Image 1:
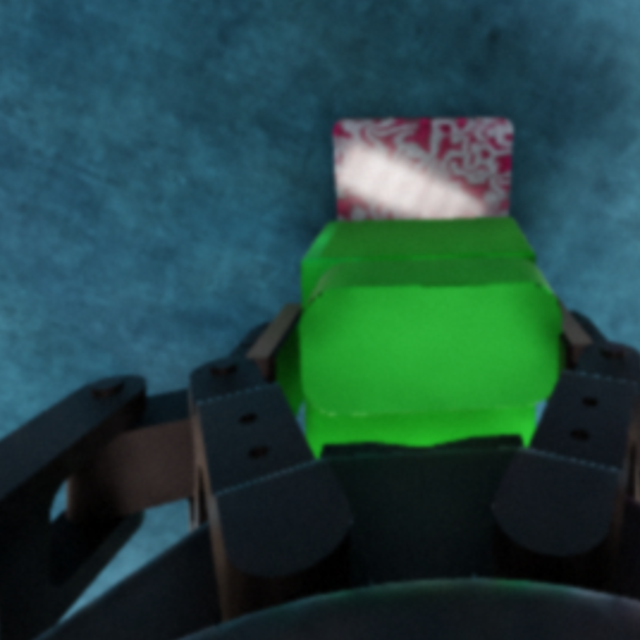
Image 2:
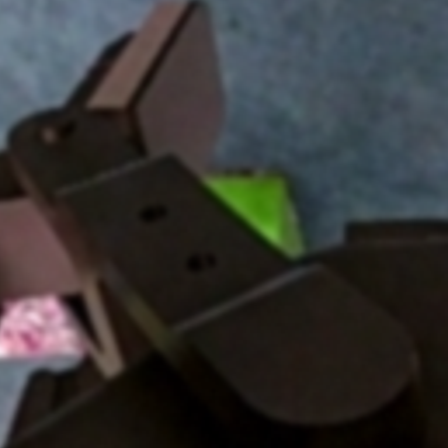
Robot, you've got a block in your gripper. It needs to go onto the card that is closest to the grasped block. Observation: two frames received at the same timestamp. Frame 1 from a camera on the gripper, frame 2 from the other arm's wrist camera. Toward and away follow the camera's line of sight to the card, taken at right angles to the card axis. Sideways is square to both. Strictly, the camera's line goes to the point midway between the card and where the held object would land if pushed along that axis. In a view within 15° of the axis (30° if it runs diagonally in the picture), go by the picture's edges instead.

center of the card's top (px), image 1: [424, 241]
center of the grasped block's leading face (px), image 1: [422, 311]
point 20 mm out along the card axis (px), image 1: [425, 275]
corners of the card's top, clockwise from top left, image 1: [331, 118], [514, 117], [503, 345], [344, 352]
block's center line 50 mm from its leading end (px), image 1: [420, 407]
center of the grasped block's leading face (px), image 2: [222, 233]
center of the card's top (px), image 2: [234, 257]
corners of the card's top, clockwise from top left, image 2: [145, 170], [286, 169], [319, 334], [190, 333]
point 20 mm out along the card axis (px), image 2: [226, 288]
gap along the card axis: 1.00 cm
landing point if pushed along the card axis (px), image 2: [227, 218]
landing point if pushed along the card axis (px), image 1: [422, 293]
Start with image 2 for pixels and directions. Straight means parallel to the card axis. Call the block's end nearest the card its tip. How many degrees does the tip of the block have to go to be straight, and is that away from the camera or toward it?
11°, away from the camera
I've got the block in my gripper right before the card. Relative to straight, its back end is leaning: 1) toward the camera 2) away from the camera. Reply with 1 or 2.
2
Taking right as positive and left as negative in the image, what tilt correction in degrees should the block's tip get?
6°
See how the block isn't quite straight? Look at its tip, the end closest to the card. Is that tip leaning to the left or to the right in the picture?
Left
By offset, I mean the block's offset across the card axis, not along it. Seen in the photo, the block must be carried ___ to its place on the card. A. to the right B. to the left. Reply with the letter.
A
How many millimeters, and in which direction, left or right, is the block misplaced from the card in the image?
7.4 mm, left
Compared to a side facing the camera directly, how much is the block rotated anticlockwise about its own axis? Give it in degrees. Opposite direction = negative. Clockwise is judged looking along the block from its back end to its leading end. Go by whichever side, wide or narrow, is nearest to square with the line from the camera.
19
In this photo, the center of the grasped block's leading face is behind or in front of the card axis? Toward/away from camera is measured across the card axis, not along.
in front
